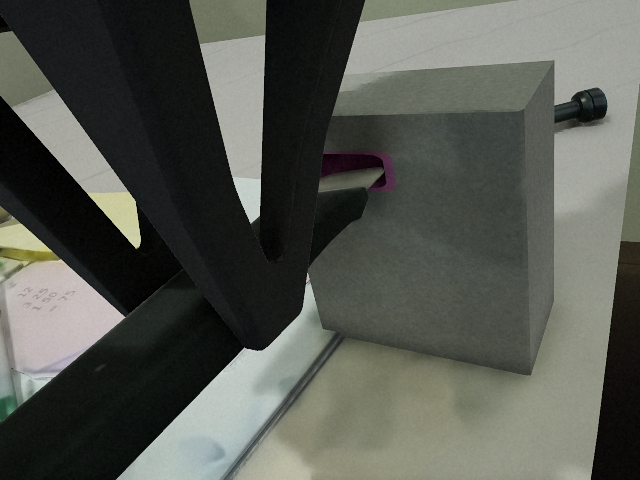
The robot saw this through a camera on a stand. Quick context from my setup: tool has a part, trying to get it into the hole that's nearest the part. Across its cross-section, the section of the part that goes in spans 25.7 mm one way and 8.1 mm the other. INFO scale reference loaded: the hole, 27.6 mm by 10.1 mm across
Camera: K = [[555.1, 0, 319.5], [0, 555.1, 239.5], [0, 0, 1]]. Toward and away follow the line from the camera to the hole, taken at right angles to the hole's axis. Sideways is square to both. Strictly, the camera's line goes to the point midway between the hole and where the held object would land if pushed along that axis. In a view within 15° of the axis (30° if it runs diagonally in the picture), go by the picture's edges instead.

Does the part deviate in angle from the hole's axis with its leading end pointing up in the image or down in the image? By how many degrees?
Down, 1°
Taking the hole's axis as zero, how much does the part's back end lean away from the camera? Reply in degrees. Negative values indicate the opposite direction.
-1
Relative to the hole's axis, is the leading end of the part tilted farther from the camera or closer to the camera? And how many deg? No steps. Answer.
Farther, 1°
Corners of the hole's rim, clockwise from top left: (295, 153), (381, 154), (387, 188), (302, 184)
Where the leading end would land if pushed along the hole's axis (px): (359, 166)
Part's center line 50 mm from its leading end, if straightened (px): (250, 275)
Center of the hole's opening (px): (339, 170)
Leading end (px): (355, 170)
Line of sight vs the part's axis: 37°
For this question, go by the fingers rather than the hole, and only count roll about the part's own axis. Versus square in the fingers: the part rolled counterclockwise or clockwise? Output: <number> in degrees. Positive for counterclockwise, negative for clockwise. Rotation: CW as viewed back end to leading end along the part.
6
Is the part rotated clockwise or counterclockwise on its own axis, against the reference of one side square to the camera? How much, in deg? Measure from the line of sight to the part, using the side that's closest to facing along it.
Clockwise, 29°
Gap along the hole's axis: 2.4 mm
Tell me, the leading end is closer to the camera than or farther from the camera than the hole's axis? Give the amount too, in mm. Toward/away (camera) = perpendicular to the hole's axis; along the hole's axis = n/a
Closer, 5.7 mm
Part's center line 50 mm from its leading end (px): (247, 270)
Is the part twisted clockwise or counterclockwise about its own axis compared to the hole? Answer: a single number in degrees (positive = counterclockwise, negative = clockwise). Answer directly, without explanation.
10
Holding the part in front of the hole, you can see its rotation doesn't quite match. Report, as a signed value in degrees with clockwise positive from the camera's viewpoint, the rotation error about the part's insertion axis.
-10 degrees
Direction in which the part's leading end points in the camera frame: [0.49, -0.50, 0.71]
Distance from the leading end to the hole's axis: 6.5 mm
